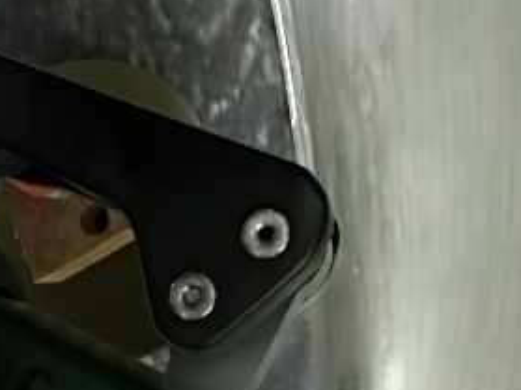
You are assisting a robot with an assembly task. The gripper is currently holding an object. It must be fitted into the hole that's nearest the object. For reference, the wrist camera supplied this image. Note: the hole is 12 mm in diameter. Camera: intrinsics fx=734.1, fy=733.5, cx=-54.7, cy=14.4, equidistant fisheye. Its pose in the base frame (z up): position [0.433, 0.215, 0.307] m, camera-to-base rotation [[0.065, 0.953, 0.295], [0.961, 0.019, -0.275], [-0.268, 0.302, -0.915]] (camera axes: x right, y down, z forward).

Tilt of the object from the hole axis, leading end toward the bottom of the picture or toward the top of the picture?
down
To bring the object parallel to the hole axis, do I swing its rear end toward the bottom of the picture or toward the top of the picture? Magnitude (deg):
down, 11°
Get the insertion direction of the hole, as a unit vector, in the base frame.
[0.52, 0.40, -0.75]
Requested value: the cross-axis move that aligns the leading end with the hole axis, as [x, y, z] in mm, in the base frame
[6.4, -4.8, 1.9]
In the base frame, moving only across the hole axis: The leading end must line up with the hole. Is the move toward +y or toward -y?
-y
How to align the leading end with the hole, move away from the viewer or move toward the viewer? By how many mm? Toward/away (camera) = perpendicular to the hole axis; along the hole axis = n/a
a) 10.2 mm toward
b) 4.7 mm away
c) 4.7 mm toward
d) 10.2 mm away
b
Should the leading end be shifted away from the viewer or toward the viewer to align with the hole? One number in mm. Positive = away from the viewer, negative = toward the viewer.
4.7
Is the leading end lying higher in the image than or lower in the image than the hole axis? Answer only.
higher
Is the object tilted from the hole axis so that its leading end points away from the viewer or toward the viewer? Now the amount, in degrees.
Hard to tell from this view: somewhere between 17° toward and 13° away. A closer look or another angle would help.
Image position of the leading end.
(70, 197)
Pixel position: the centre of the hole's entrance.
(94, 219)
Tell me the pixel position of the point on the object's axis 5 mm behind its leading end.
(64, 193)
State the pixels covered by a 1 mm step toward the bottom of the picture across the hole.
2.7
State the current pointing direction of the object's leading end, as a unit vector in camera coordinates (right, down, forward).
[0.55, 0.46, 0.69]
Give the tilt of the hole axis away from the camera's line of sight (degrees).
27°
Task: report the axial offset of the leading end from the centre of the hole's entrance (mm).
28.6 mm
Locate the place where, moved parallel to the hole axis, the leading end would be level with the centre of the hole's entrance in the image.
(107, 203)
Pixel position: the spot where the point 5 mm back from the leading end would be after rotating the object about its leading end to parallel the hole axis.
(63, 196)
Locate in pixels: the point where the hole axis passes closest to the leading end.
(55, 215)
